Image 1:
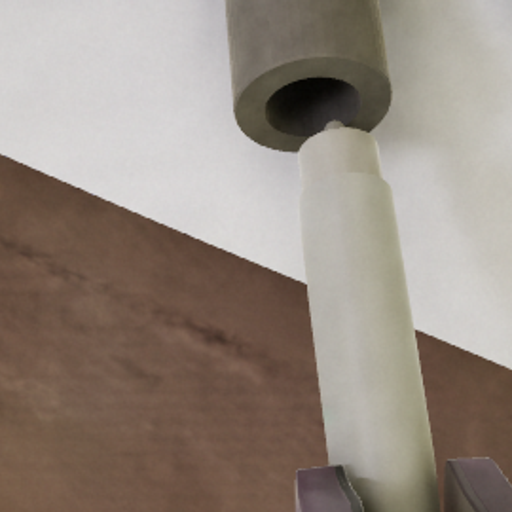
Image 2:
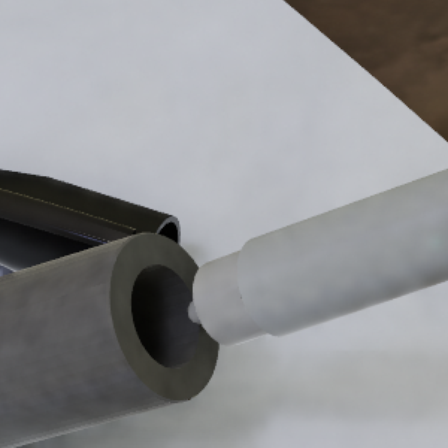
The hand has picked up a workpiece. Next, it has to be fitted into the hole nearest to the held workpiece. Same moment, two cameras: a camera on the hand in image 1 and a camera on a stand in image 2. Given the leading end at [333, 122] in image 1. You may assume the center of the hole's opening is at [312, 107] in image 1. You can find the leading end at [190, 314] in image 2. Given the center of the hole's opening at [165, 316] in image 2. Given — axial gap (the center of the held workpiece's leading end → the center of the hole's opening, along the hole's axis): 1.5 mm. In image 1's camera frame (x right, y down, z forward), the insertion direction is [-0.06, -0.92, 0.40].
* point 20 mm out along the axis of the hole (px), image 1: [324, 207]
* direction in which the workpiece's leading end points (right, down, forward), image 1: [-0.06, -0.90, 0.43]
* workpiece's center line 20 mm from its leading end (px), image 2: [288, 280]
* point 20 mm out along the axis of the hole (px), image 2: [266, 287]
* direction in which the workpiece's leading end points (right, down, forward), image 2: [-0.78, 0.32, 0.53]
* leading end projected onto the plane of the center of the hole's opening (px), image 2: [183, 316]
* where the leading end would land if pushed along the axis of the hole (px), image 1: [332, 115]
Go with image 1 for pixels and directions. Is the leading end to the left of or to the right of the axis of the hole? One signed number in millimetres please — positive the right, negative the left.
+3.3
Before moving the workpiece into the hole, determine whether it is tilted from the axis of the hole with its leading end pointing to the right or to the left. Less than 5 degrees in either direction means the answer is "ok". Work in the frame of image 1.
ok
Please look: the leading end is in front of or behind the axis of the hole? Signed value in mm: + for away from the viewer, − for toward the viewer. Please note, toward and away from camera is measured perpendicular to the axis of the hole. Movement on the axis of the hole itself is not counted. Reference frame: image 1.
+3.1
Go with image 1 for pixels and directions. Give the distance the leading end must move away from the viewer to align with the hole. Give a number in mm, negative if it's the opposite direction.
-3.1
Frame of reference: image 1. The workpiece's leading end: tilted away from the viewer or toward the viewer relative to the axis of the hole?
away
